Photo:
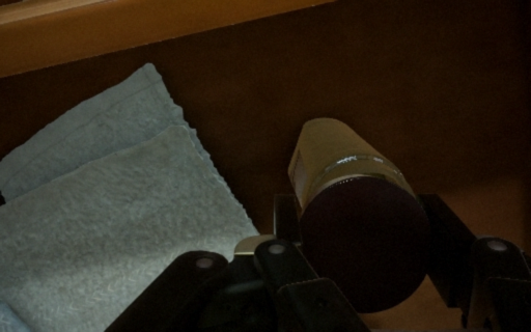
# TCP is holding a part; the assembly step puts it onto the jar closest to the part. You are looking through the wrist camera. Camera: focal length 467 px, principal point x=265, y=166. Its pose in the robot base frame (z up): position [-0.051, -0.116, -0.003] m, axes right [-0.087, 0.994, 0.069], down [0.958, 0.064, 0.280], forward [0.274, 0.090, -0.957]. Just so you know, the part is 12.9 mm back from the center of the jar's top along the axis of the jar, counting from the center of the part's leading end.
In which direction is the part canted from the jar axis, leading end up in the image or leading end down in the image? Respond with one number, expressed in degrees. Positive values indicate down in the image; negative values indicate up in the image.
+15
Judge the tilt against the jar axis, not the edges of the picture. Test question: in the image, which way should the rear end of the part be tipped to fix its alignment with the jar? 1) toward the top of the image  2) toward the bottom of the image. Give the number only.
2
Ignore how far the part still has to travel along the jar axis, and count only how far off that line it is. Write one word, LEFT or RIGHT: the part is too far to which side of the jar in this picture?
LEFT
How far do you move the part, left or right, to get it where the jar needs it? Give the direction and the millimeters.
7 mm right
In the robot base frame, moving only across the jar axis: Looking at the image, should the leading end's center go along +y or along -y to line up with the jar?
+y
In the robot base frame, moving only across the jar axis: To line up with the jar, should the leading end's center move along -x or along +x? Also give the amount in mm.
3 mm -x
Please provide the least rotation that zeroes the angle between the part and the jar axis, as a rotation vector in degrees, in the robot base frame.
[-6, 15, 0]
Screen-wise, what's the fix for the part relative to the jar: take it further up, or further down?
Take it further up on the screen.
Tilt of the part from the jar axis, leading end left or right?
Right
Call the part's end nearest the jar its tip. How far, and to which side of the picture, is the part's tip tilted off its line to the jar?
4° to the right
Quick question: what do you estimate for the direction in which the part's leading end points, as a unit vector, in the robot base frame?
[0.25, 0.10, -0.96]
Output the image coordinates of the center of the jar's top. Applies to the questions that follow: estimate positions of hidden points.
x=366, y=217
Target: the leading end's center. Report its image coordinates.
x=357, y=238
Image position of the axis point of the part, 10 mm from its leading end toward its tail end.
x=363, y=244
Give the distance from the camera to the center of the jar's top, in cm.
17.7 cm
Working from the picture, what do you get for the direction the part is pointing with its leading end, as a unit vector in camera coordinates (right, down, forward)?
[0.01, -0.02, 1.00]
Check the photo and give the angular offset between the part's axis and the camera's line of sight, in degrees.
15
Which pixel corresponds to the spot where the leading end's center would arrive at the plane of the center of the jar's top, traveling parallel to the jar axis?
x=348, y=223
